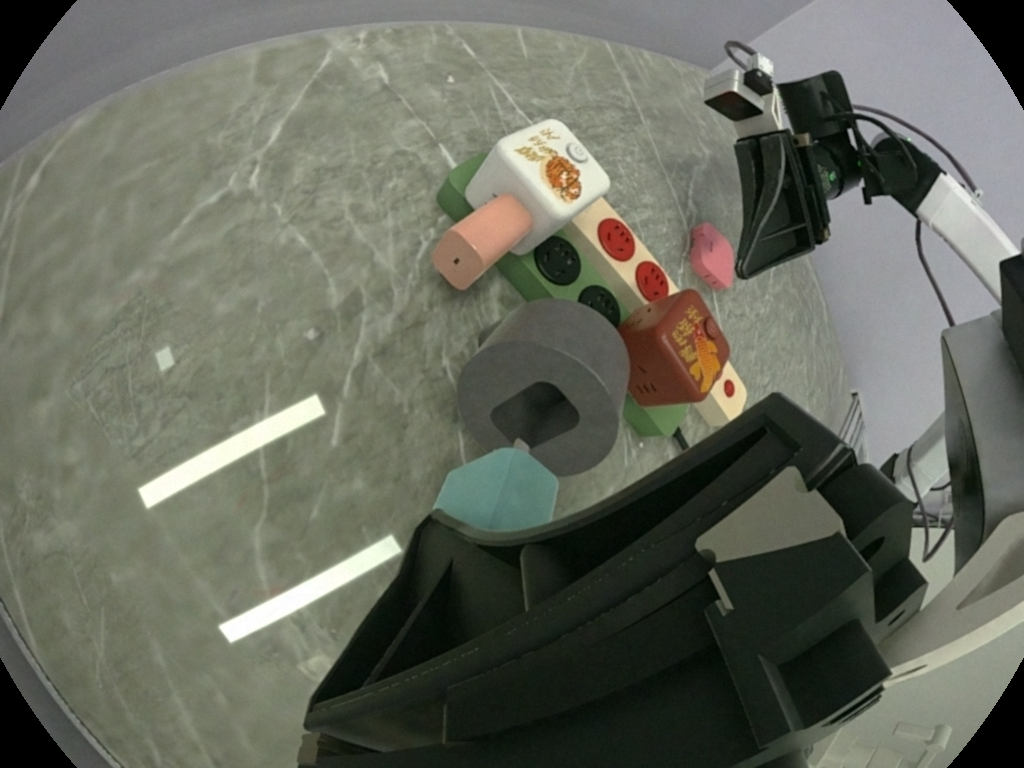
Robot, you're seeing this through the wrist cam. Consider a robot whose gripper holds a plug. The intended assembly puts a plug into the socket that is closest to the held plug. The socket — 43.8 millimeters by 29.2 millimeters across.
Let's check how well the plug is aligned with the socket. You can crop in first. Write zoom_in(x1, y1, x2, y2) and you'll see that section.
zoom_in(410, 220, 710, 520)
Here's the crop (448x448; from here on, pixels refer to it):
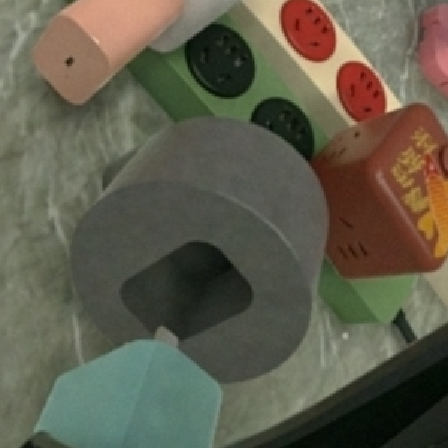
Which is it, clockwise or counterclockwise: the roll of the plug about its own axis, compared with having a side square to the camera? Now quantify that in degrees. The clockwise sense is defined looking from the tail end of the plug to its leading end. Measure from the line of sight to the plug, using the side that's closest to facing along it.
clockwise, 33 degrees
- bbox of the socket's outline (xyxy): [120, 241, 252, 341]
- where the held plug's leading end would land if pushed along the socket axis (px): [192, 260]
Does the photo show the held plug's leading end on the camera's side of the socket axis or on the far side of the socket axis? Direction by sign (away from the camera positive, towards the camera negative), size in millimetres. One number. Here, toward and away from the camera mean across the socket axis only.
-14.2
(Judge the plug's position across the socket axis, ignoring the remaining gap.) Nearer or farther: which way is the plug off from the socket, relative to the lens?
Nearer
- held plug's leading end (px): [151, 339]
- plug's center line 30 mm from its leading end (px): [119, 437]
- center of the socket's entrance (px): [184, 295]
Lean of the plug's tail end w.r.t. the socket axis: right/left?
right
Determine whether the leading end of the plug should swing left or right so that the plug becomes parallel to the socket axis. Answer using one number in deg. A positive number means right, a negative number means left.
7
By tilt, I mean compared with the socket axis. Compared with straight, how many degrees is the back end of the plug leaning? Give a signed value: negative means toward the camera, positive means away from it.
+5°
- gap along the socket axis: 36.6 mm
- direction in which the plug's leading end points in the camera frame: [0.24, -0.64, 0.73]
